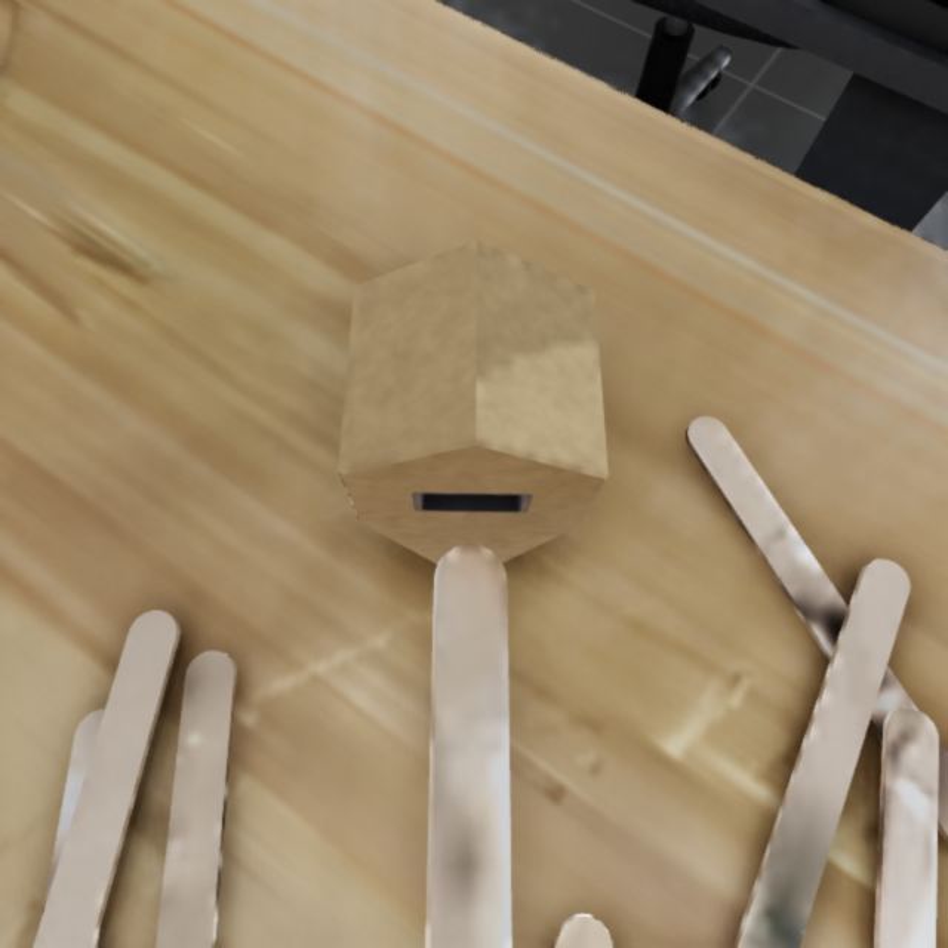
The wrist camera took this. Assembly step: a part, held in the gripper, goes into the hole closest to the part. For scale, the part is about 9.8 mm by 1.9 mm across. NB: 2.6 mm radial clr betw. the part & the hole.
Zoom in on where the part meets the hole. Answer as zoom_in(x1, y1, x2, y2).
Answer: zoom_in(340, 360, 780, 800)
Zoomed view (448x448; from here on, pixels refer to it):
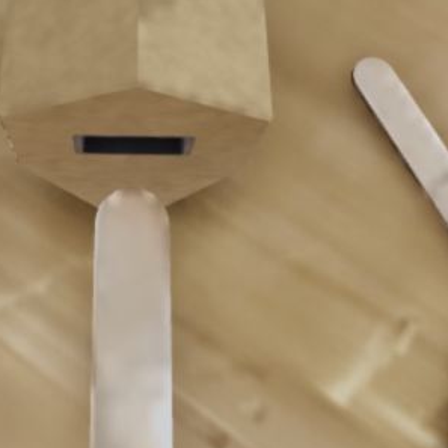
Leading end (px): (133, 188)
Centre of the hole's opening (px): (133, 145)
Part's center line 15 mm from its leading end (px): (132, 306)
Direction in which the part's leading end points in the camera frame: [0.00, -0.94, 0.33]
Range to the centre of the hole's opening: 10.1 cm
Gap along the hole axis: 8.5 mm
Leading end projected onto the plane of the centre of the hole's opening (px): (133, 128)

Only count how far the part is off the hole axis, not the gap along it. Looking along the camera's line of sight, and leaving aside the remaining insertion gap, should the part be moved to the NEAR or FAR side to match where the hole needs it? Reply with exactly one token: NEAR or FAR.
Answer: FAR

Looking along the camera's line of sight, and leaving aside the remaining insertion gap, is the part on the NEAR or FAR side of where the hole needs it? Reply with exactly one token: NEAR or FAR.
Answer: NEAR

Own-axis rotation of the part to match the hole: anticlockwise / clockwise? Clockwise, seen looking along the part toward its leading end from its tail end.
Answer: Anticlockwise
